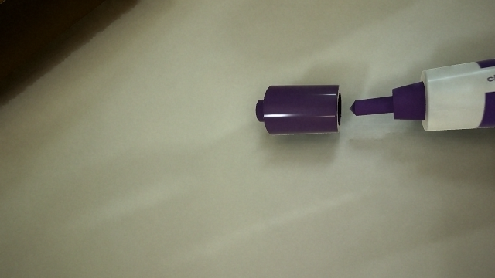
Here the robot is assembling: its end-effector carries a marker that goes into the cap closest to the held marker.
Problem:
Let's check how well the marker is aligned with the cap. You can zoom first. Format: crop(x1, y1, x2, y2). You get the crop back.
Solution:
crop(300, 10, 470, 180)
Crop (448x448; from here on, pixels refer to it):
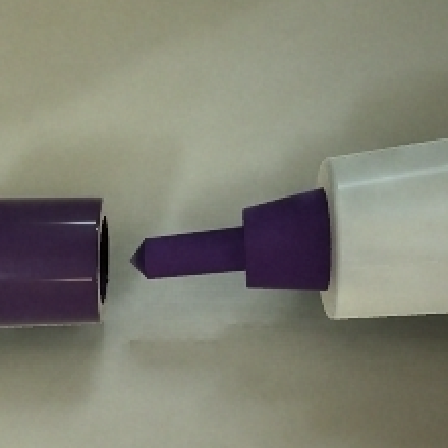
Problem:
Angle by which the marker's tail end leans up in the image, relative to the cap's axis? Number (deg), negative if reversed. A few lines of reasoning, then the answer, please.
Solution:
Leading end at (129, 260)
20 mm back along its center line: (335, 238)
If it were straight, that would be at (332, 255)
The difference has a component of 16.5 px up in the image
At about 9.51 px/mm, that's 16.5 / 9.51 = 1.7 mm
Its tail end leans asin(1.7 / 20) = 5° that way, so its leading end points down in the image
So: 5
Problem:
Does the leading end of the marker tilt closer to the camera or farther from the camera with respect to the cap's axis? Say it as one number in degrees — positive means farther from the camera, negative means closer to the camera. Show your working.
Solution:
If it were straight, the marker would be seen about 87° from end-on
It's seen about 82° from end-on
Its tail end leans 87 - 82 = 5° closer to the camera, so its leading end points farther from the camera
So: 5
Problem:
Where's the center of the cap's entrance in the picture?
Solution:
(104, 260)
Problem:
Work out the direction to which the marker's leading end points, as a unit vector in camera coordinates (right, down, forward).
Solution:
[-0.84, 0.04, 0.54]
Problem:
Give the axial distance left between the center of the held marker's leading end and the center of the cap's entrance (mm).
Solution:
2.9 mm
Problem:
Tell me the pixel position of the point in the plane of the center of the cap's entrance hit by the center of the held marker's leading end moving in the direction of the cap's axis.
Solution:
(103, 261)
